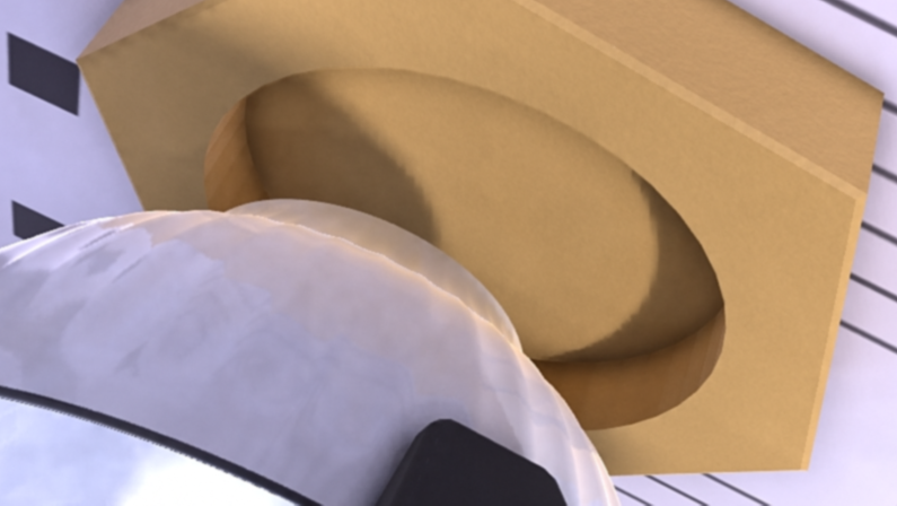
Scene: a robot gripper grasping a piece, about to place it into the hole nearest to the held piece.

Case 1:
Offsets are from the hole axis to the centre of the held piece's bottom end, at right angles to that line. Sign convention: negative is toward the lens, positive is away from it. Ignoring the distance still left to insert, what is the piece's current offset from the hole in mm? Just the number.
7.2
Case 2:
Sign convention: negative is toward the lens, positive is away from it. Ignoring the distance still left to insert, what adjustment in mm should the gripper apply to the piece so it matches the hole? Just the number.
-7.2
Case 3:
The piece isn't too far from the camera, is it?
Yes, it is.
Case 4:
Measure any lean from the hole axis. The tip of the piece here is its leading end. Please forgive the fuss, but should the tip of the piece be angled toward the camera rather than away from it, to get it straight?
Yes
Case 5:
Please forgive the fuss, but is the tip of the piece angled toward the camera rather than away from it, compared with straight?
No
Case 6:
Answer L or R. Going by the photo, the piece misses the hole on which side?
L
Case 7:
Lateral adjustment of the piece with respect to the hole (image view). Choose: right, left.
Right
